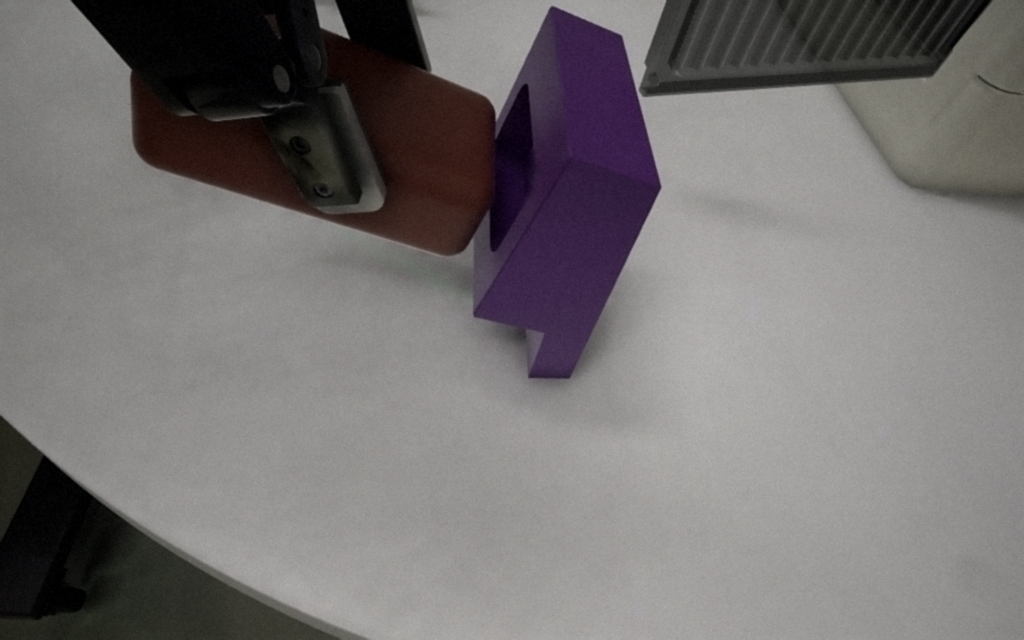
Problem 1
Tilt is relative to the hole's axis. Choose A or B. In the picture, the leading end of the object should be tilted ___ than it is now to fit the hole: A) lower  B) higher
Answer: B

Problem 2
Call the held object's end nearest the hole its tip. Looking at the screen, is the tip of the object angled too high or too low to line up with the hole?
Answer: Too low

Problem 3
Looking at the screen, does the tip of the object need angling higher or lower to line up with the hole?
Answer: Higher

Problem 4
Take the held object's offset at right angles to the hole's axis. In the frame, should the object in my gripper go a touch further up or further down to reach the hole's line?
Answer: up

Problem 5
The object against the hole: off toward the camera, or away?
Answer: away
